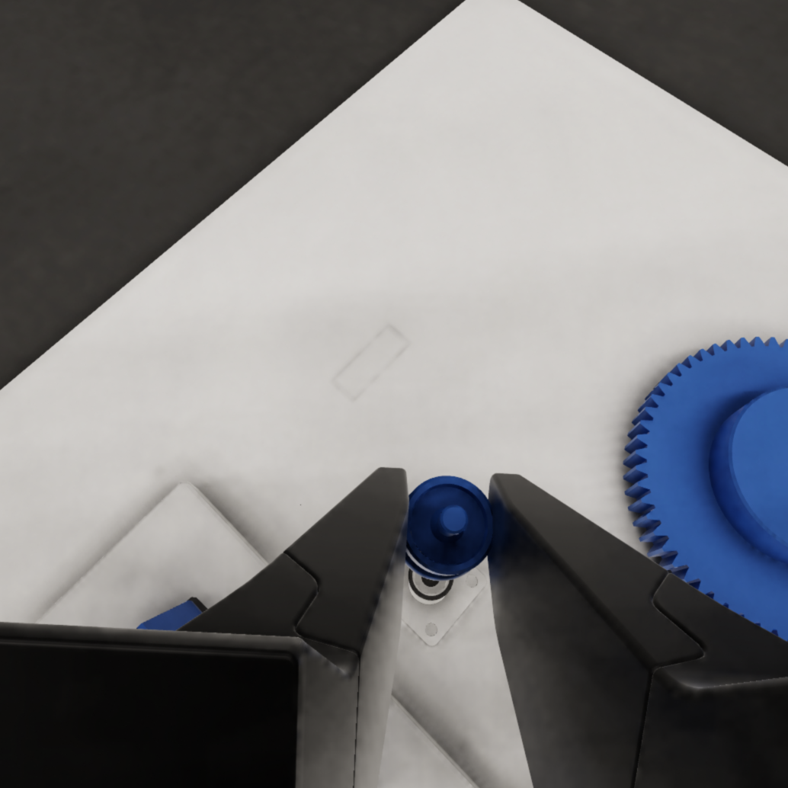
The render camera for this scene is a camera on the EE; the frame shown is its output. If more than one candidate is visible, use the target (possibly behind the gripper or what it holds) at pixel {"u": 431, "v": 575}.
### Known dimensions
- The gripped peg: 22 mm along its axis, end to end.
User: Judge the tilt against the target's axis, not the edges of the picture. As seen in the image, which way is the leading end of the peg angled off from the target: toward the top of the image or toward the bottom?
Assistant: top
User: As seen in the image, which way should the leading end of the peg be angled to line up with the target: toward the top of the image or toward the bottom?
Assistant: bottom
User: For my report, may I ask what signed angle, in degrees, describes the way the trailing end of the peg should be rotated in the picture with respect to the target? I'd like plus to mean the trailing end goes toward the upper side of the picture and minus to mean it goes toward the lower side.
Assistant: +3.7°
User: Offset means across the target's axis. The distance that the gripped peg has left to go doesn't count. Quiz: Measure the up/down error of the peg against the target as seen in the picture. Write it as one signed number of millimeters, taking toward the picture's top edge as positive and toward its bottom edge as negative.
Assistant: +4 mm
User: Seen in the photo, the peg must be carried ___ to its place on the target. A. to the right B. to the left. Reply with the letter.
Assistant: B
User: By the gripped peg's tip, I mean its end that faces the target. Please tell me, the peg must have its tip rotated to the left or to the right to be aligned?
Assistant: To the right.
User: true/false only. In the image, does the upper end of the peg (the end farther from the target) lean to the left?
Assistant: false
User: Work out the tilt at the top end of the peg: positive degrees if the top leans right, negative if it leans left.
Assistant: +2.6°
